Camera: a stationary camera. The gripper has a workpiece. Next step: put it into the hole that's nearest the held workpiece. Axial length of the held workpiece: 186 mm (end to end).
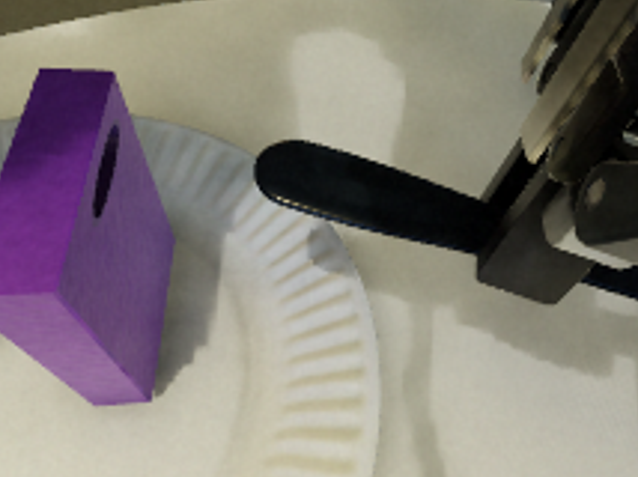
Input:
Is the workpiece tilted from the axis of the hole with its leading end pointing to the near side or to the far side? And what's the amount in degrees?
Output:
6 deg to the far side
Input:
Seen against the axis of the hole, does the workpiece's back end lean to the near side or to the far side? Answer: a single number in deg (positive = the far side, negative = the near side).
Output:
-6
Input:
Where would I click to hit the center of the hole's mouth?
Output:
(106, 169)
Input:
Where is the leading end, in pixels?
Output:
(256, 161)
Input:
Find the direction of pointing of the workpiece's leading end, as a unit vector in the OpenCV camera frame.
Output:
[-0.96, -0.29, -0.08]
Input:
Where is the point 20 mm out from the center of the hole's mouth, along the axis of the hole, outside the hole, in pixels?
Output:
(199, 169)
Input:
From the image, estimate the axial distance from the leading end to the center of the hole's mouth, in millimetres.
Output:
32.9
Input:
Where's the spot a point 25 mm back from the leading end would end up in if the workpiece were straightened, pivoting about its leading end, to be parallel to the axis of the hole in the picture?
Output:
(359, 161)
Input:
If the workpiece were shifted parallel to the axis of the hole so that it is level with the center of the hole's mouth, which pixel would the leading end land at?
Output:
(108, 160)
